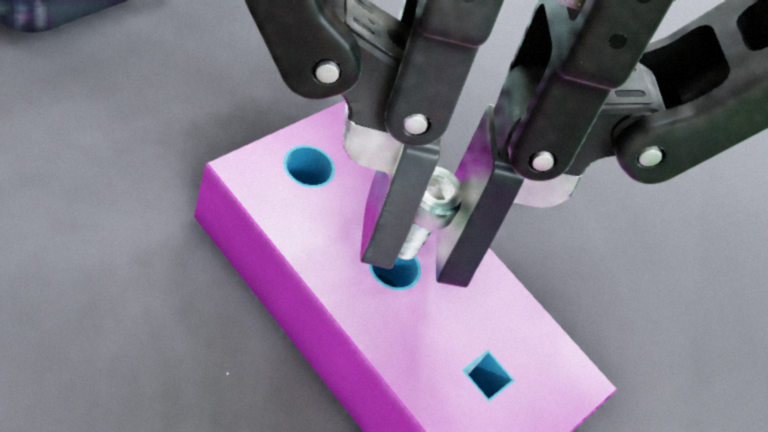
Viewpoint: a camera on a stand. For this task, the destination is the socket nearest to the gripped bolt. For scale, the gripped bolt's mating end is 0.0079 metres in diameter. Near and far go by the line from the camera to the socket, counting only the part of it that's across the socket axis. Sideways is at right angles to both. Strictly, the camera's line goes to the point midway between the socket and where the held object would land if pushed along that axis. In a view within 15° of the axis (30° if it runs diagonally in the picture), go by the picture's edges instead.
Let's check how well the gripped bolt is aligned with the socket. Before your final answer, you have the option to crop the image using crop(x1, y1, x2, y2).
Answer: crop(300, 150, 470, 320)
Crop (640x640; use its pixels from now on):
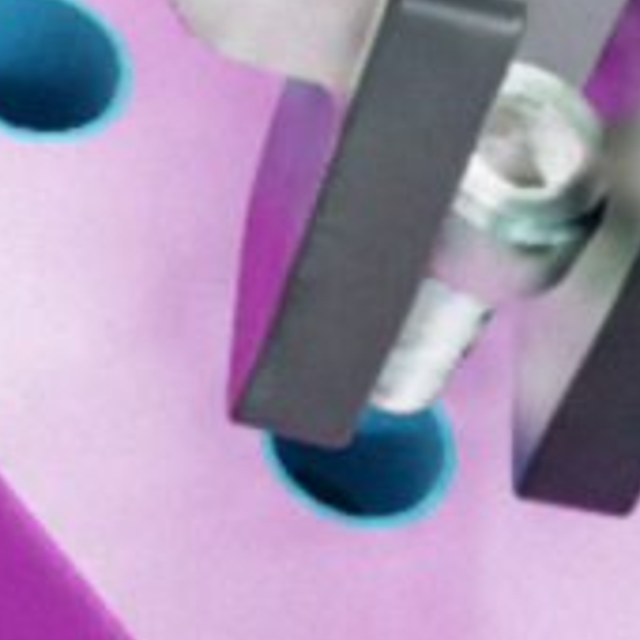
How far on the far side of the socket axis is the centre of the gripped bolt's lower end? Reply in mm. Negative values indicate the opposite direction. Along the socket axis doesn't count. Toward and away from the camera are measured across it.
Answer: 2.6
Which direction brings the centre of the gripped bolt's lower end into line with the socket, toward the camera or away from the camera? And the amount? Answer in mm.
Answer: Toward, 2.6 mm
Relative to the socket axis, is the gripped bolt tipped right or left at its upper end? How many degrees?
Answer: Right, 1 degree
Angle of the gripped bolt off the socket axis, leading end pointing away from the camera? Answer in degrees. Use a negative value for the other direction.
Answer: -1
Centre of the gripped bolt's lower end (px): x=389, y=357
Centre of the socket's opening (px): x=357, y=437
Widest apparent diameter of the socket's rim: 185 px
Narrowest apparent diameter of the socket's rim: 149 px
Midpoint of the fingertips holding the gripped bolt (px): x=419, y=359
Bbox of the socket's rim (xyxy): [268, 358, 444, 518]
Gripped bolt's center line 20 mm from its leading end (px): x=501, y=175
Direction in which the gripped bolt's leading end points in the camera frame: [-0.31, 0.55, 0.78]
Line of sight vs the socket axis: 36 degrees
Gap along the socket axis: 5.5 mm
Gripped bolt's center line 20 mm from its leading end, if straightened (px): x=497, y=176
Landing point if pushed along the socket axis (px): x=363, y=402
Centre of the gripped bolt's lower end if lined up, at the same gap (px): x=384, y=392
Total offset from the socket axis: 2.7 mm
